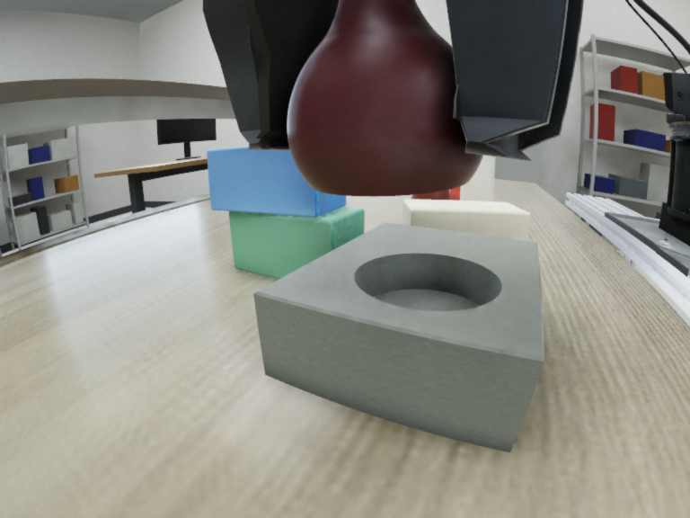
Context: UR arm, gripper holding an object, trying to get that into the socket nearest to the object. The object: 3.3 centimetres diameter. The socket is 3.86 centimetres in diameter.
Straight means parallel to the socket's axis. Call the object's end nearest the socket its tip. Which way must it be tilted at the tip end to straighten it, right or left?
left

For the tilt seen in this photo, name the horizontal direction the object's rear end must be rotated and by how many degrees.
Right, 3.2°
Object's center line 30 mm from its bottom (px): (376, 4)
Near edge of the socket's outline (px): (430, 310)
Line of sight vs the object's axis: 79.0°
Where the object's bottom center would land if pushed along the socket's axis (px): (386, 319)
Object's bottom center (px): (390, 176)
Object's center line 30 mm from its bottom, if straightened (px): (388, 9)
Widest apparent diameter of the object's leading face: 172 px
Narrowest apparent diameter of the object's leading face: 34 px

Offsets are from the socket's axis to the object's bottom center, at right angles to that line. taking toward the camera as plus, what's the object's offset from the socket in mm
+24.5 mm

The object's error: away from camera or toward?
Toward the camera.
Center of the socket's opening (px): (428, 276)

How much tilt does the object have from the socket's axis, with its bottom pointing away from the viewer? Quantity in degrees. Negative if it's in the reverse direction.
+5.8

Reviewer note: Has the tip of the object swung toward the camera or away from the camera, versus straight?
The tip has swung 5.8° away from the camera.
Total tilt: 6.6°
